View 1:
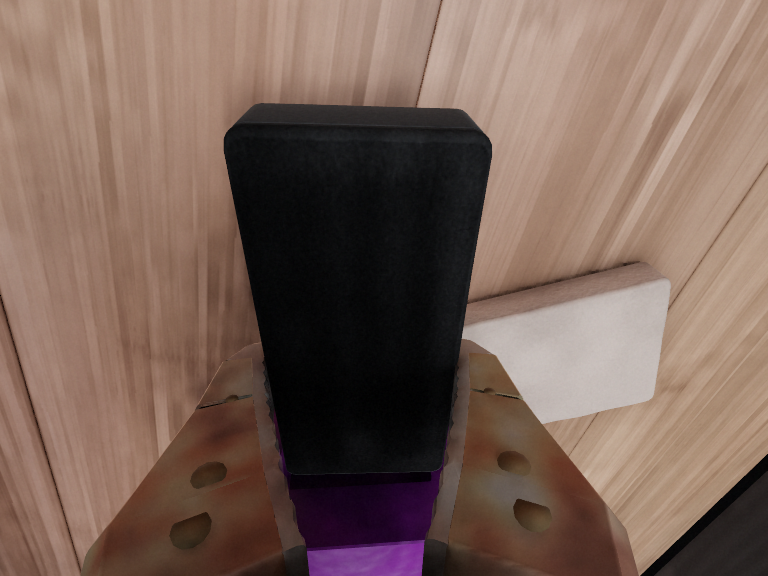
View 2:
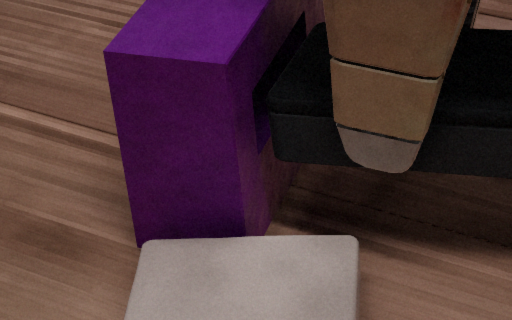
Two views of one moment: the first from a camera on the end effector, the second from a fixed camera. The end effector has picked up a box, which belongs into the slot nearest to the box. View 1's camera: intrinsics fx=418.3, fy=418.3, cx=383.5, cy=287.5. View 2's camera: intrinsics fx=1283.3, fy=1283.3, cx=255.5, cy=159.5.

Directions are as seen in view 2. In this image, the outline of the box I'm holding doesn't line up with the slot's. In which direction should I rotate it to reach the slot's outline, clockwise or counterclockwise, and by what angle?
Counterclockwise, 2°.

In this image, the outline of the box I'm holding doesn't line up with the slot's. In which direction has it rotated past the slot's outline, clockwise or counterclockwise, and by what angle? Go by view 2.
Clockwise, 2°.

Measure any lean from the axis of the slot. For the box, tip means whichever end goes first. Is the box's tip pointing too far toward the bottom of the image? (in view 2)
Yes

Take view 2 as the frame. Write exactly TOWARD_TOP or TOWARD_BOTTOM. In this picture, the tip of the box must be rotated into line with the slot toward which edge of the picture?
TOWARD_TOP

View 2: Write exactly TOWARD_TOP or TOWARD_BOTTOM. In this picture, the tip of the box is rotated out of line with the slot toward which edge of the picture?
TOWARD_BOTTOM

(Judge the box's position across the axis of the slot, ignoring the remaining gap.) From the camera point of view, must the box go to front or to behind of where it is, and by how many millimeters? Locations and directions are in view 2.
To behind, 4.0 mm

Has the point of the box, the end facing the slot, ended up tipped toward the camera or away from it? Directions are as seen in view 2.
Away from it

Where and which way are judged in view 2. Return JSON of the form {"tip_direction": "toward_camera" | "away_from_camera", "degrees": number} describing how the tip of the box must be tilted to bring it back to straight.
{"tip_direction": "toward_camera", "degrees": 2}

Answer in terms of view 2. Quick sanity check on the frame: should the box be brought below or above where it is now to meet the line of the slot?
Above
